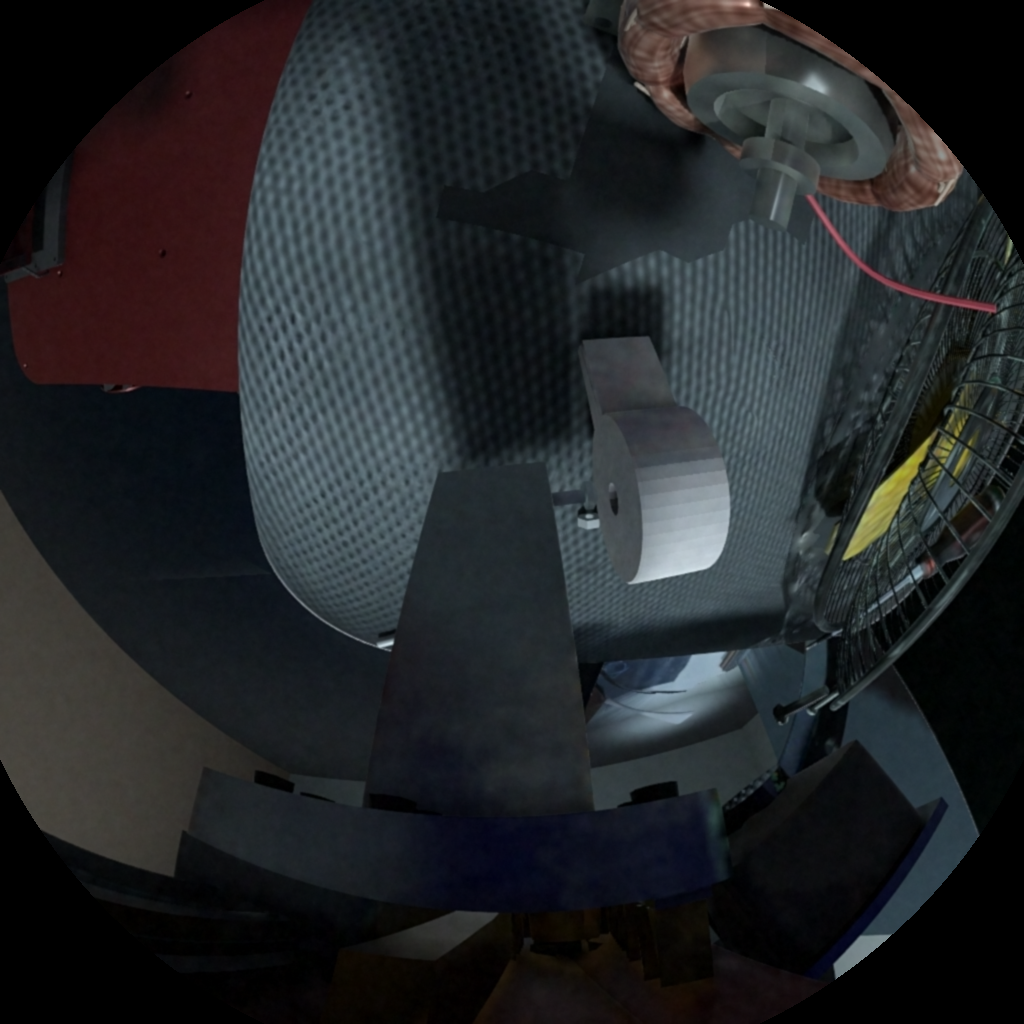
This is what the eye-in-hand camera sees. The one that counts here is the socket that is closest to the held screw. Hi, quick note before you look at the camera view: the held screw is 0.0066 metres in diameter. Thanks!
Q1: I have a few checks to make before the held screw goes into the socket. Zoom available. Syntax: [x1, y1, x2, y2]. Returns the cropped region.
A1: [530, 430, 630, 530]
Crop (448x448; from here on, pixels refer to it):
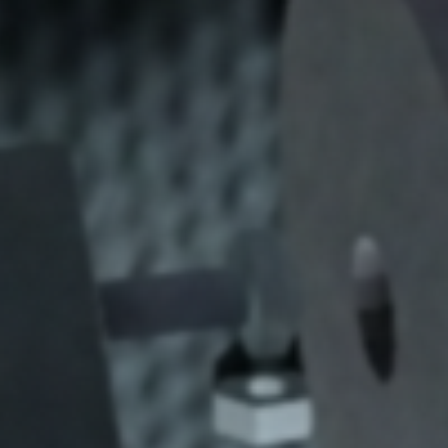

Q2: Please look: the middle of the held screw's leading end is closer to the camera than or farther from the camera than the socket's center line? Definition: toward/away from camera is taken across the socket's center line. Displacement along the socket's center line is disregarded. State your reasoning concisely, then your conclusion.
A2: Leading end at (296, 287), socket at (374, 310)
Gap along the axis ≈ 4.7 mm
Pushed straight in, it lands at (383, 275)
Its miss has a component of 14.6 px closer to the camera
Scale that way ≈ 4.92 px/mm
Offset = 14.6 / 4.92 = 3.0 mm
Final answer: Closer

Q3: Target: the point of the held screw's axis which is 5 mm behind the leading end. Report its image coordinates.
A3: (200, 299)

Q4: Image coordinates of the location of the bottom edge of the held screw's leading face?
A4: (304, 352)

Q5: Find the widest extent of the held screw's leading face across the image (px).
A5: 128 px

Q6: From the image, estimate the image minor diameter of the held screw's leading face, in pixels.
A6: 27 px

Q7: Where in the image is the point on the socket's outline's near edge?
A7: (393, 308)

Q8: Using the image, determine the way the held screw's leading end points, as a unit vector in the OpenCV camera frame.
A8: [0.99, -0.12, -0.01]

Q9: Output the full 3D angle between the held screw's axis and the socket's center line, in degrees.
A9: 1°
